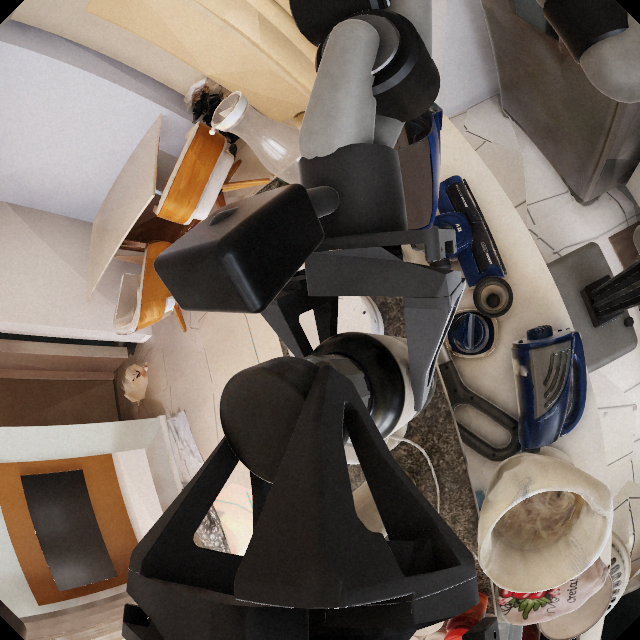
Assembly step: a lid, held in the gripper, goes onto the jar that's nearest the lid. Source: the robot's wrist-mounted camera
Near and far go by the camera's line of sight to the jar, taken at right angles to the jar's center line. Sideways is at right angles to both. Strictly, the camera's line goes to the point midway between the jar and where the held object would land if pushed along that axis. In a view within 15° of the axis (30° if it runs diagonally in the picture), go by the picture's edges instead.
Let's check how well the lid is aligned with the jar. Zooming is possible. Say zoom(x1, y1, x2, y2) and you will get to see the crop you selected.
zoom(220, 310, 440, 530)
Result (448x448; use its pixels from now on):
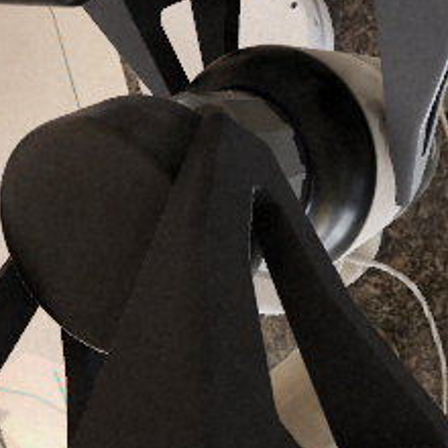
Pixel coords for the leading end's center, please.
(156,208)
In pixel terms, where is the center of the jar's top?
(190,182)
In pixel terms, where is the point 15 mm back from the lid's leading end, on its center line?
(113,238)
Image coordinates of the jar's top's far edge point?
(124,198)
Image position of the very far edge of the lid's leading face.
(72,227)
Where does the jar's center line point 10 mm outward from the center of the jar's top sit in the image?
(163,188)
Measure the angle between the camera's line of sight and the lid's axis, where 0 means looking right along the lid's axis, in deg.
38
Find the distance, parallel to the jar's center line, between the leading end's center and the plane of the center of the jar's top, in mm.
19 mm
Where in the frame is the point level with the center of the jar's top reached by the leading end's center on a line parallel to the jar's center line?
(208,194)
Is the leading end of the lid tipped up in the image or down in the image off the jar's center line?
Up
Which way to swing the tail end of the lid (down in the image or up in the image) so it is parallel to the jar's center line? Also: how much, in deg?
13° up
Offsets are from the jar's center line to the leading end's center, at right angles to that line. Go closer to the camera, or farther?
Farther.
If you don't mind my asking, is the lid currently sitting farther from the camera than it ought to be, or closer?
closer
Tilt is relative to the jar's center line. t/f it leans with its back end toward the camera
true
